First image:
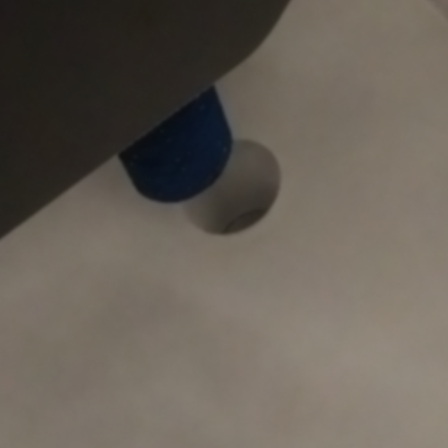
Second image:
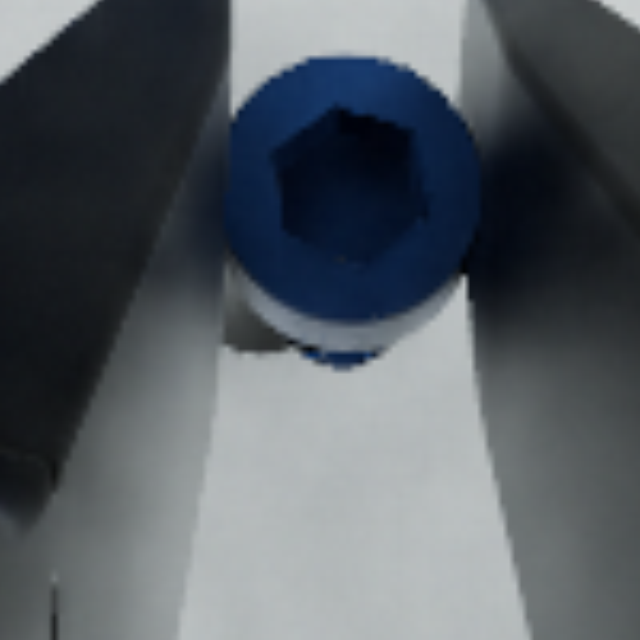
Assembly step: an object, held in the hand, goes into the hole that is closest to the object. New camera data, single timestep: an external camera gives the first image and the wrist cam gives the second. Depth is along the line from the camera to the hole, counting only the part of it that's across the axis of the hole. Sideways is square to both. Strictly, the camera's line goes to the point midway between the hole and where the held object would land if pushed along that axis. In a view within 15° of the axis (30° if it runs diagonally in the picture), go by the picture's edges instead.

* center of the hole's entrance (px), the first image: (229, 186)
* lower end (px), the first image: (179, 154)
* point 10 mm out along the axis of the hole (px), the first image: (203, 128)
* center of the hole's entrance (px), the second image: (257, 283)
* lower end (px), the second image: (339, 296)
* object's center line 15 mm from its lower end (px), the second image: (343, 242)
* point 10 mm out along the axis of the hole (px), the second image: (258, 257)
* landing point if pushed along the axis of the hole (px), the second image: (328, 334)
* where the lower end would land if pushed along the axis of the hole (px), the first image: (226, 245)
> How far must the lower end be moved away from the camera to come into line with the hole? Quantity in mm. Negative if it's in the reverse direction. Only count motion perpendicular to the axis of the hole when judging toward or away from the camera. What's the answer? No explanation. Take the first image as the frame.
5.1
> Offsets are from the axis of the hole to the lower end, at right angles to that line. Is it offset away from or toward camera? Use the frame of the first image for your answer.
Toward
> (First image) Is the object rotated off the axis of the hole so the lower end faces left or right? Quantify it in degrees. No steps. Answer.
2° left
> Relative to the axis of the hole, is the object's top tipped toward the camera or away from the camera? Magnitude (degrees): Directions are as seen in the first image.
2° away
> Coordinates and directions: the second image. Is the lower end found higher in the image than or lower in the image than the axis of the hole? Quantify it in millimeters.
3.2 mm lower
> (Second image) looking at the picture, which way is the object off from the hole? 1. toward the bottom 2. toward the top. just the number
1
